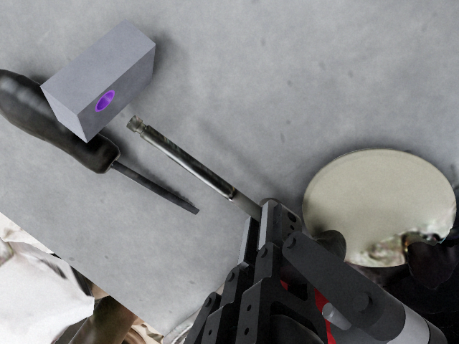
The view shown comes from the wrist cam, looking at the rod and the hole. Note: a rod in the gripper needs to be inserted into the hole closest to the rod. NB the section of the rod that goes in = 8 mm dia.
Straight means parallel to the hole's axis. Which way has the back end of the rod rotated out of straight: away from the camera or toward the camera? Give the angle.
Away from the camera, 7°

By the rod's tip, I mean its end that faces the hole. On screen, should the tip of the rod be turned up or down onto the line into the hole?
up
